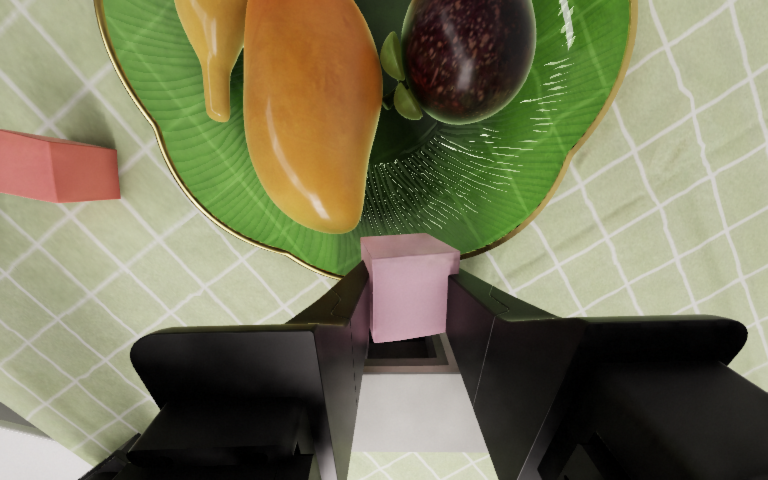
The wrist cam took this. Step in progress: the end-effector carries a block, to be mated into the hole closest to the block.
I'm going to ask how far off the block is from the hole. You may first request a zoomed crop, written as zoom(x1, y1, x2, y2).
zoom(310, 180, 540, 410)
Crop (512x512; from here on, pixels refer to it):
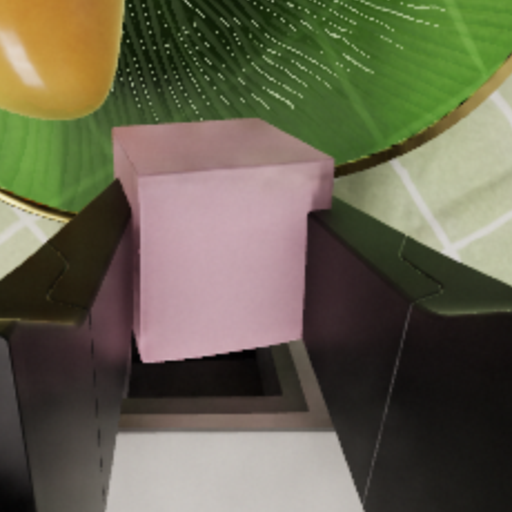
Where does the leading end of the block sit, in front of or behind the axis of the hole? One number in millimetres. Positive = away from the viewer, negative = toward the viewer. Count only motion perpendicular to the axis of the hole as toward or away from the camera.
-12
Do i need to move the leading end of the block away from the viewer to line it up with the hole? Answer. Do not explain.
yes
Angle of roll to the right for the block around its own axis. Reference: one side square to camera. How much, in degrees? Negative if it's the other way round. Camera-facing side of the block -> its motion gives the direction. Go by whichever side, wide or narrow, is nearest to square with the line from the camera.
16
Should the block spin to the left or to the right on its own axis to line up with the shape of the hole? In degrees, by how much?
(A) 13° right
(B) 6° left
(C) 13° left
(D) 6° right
C
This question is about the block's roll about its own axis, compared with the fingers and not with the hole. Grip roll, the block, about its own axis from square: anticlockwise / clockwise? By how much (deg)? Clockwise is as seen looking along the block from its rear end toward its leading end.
anticlockwise, 9°
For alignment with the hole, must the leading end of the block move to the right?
no
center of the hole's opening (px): (195, 341)
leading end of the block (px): (207, 299)
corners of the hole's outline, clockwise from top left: (128, 300), (257, 299), (283, 396), (112, 397)
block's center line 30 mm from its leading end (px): (208, 159)
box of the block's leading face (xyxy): [118, 253, 323, 367]
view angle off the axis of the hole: 54°
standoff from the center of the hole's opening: 18 mm
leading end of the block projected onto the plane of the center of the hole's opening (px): (208, 376)
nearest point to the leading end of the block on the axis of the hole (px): (194, 271)
